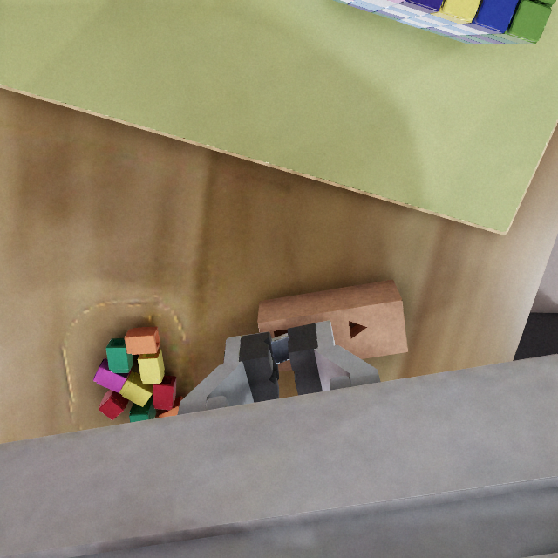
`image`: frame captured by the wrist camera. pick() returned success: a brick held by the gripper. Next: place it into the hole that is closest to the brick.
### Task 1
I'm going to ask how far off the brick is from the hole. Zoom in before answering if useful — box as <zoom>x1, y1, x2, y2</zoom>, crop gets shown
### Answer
<zoom>230, 290, 330, 390</zoom>
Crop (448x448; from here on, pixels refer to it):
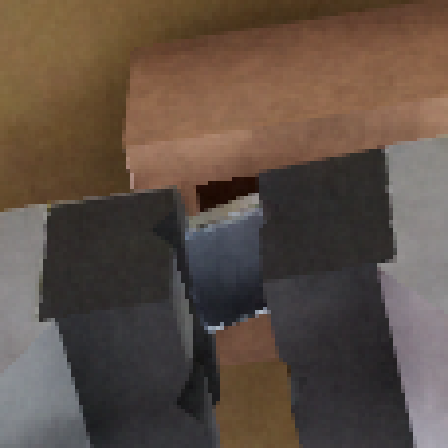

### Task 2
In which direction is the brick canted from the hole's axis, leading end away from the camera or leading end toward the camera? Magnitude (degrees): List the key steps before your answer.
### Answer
Leading end at [246, 249]
10 mm back along its center line: [236, 268]
If it were straight, that would be at [246, 312]
The difference has a component of 40.7 px toward the camera
At about 11.87 px/mm, that's 40.7 / 11.87 = 3.4 mm
Its rear end leans asin(3.4 / 10) = 20° that way, so its leading end points away from the camera
=> 20° away

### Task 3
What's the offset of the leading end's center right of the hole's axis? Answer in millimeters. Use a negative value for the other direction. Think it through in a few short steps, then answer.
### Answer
Leading end at [246, 249], hole at [247, 224]
Gap along the axis ≈ 4.0 mm
Pushed straight in, it lands at [246, 224]
Its miss has a component of 1.3 px left
Scale that way ≈ 12.62 px/mm
Offset = 1.3 / 12.62 = 0.1 mm
=> -0.1

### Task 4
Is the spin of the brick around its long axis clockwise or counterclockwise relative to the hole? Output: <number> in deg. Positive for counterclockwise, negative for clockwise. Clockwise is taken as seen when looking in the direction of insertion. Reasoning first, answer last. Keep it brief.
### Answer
Across its leading end, its midline runs from [228, 202] to [263, 295]
Matched to the hole, that would run from [238, 200] to [254, 297]
So it's rolled about 12° counterclockwise
=> 12

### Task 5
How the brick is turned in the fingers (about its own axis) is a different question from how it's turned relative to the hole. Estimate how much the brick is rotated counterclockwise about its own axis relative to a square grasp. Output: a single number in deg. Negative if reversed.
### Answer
11

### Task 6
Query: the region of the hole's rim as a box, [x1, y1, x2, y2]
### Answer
[185, 169, 308, 278]

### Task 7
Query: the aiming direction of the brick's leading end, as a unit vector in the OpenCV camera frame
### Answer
[0.08, -0.03, 1.00]

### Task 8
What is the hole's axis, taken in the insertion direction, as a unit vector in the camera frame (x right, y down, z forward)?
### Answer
[0.01, -0.37, 0.93]

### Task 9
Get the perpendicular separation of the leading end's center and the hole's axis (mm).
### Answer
0.1
